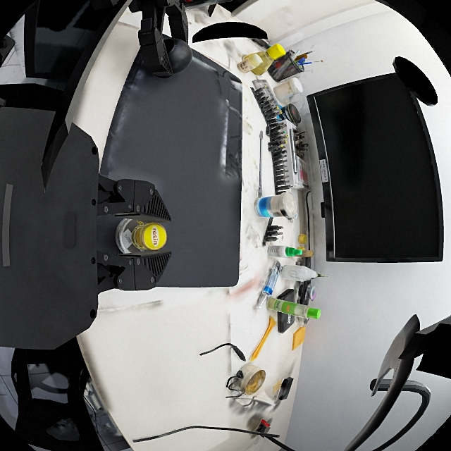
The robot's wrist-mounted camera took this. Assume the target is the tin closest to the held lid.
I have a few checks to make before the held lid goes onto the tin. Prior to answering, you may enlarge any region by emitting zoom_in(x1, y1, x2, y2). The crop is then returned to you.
zoom_in(90, 190, 190, 290)
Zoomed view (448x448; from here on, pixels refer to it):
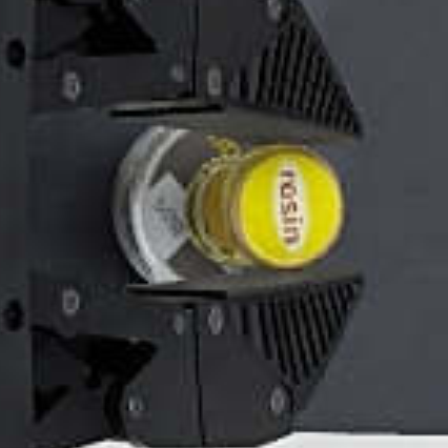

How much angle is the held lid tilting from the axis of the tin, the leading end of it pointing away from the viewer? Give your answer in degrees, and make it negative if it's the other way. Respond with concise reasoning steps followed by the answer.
If it were straight, the held lid would be seen about 22° from end-on
It's seen about 20° from end-on
Its back end leans 22 - 20 = 2° toward the viewer, so its leading end points away from the viewer
So: 2

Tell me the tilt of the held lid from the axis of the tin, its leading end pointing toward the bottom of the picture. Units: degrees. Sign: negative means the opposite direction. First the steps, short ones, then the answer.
Leading end at [278, 207]
10 mm back along its center line: [293, 206]
If it were straight, that would be at [294, 207]
The difference has a component of 0.6 px toward the top of the picture
At about 4.32 px/mm, that's 0.6 / 4.32 = 0.1 mm
Its back end leans asin(0.1 / 10) = 1° that way, so its leading end points toward the bottom of the picture
So: 1

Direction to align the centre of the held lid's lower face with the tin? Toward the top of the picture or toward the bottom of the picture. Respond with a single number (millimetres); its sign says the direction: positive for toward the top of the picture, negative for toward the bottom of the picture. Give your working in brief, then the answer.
Leading end at [278, 207], tin at [248, 210]
Gap along the axis ≈ 22.0 mm
Pushed straight on, it lands at [247, 207]
Its miss has a component of 2.7 px toward the top of the picture
Scale that way ≈ 3.82 px/mm
Offset = 2.7 / 3.82 = 0.7 mm
So: -0.7

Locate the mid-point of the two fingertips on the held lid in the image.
[309, 206]

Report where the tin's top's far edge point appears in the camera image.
[294, 210]

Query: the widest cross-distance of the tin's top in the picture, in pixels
103 px

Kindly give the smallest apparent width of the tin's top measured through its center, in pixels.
93 px

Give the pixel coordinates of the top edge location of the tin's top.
[248, 158]

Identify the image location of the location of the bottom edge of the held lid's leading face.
[279, 269]

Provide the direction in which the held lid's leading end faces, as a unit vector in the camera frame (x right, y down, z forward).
[-0.65, 0.06, 0.75]

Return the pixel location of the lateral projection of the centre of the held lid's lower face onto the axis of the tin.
[278, 210]

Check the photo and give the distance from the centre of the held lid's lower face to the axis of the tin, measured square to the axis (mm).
0.7 mm
